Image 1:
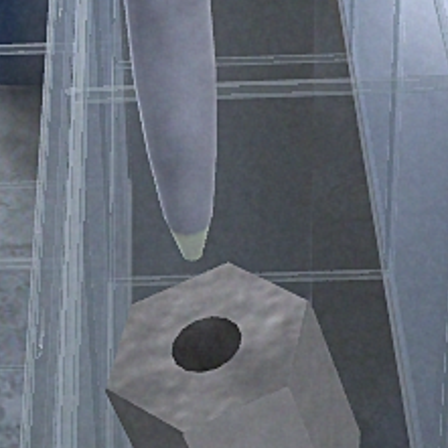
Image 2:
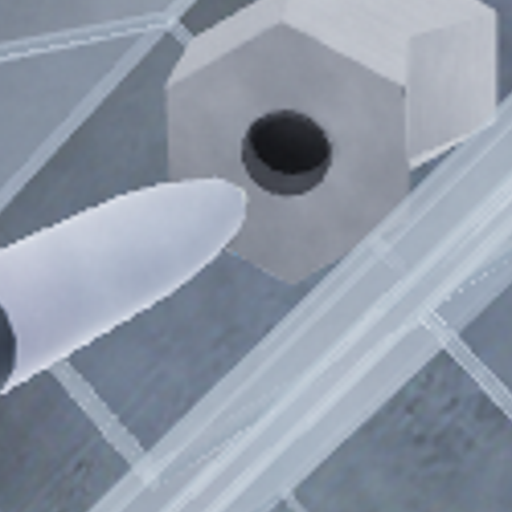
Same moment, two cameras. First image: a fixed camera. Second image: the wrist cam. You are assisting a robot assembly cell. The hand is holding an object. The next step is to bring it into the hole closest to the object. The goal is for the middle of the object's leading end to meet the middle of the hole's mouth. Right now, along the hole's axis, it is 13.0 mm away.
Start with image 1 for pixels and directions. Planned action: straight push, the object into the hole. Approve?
No. Tilt the object's tail end 14 degrees left and 2 degrees toward the camera, pivoting on its leading end. Move the object 3.1 mm left and 4.1 mm toward the camera. Then guide it straight in.
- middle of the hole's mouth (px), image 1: (206, 344)
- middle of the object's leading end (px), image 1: (192, 254)
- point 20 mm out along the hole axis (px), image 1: (164, 248)
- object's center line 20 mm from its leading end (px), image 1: (181, 137)
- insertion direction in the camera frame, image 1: [0.32, 0.68, 0.66]
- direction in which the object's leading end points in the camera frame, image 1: [0.11, 0.78, 0.62]
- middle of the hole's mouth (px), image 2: (286, 153)
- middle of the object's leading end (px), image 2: (235, 198)
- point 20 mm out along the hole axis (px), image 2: (274, 196)
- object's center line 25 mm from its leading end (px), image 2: (157, 237)
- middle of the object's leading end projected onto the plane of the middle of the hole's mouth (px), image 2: (244, 169)
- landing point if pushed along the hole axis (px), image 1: (218, 316)
